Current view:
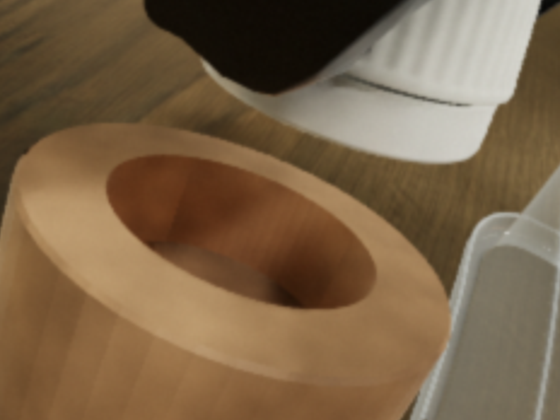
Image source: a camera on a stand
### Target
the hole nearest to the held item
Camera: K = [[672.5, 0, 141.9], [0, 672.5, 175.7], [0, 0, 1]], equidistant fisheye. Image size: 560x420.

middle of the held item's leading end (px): [342, 91]
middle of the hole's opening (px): [245, 221]
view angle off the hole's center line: 66°
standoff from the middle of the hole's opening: 18 mm
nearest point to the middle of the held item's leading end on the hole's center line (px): [303, 72]
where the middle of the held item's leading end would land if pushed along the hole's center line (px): [279, 243]

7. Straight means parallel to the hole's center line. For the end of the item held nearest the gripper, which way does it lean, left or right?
left

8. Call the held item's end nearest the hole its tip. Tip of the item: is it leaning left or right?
Right.

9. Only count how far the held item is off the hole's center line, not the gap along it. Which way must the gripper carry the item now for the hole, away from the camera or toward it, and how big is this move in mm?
Away from the camera, 2 mm.

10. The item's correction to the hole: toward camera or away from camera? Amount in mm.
Away from camera, 2 mm.

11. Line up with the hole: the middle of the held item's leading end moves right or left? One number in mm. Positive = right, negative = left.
-4

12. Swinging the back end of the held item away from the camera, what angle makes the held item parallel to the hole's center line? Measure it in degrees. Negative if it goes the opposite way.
7

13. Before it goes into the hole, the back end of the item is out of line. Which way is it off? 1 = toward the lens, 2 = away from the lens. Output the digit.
1
